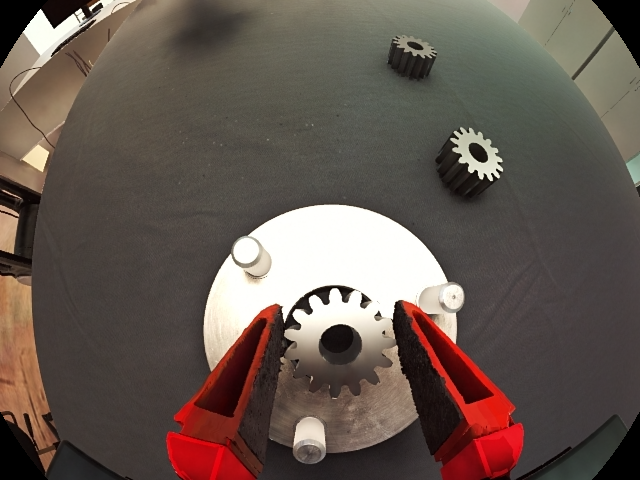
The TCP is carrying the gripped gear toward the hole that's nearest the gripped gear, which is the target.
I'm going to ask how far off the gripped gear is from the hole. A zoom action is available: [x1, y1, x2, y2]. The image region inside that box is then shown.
[180, 220, 390, 430]
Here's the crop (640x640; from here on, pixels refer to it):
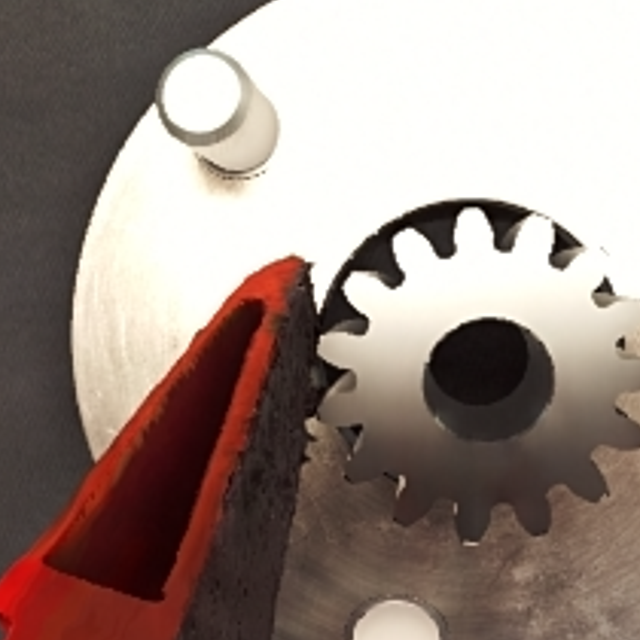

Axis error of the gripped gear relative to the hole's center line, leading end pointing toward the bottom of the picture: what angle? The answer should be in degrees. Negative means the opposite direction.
-1

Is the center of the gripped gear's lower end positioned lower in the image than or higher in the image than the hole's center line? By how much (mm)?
lower, 0.2 mm

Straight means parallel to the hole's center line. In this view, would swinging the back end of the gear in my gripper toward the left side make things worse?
Yes
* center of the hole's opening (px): (472,350)
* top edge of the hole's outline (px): (471,197)
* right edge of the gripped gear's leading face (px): (616,351)
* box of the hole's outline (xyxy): [317, 197, 622, 497]
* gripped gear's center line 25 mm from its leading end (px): (489,381)

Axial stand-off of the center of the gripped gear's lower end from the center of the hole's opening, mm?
Hard to tell from nearly end-on: probably 0 to 11 mm. A side view would help.
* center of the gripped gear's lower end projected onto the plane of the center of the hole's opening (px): (473,351)
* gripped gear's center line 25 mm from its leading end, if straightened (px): (497,379)
